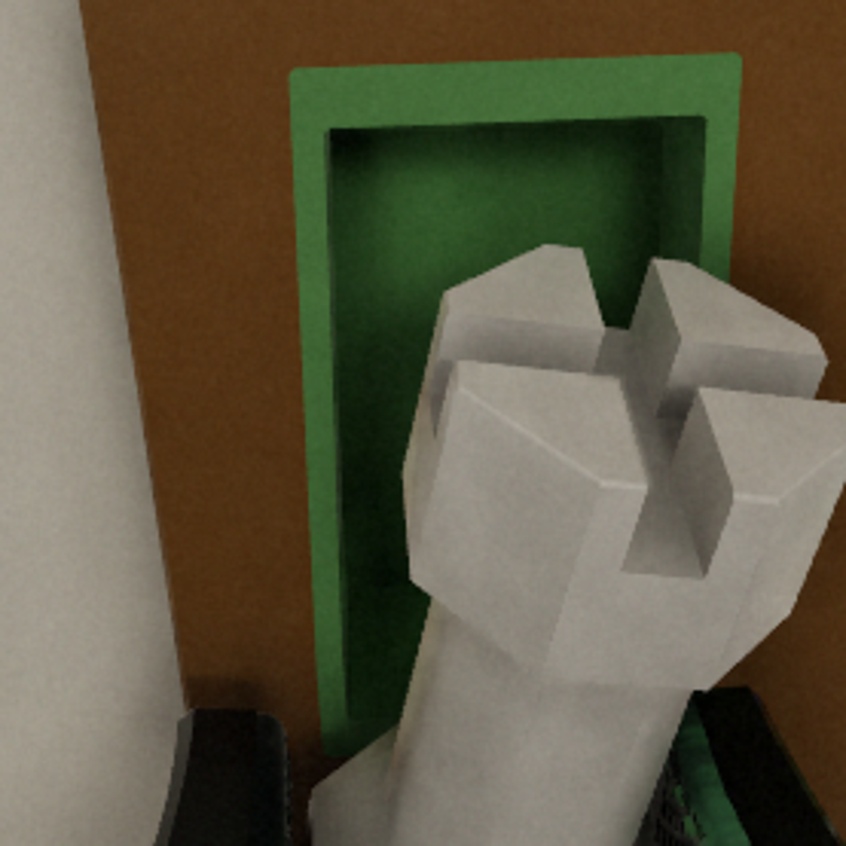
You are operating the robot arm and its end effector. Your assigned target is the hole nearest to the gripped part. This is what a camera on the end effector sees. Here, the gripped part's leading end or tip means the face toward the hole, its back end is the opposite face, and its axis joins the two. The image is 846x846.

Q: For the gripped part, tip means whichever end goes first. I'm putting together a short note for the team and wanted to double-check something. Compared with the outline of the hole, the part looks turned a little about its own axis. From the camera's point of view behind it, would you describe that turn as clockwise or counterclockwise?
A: Clockwise

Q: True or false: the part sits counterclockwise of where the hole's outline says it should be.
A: False.

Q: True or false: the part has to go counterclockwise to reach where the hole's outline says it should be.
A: True.

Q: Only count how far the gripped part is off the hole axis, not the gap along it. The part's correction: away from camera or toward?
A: Toward the camera.

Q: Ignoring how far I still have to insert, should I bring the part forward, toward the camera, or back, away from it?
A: I should bring it forward.
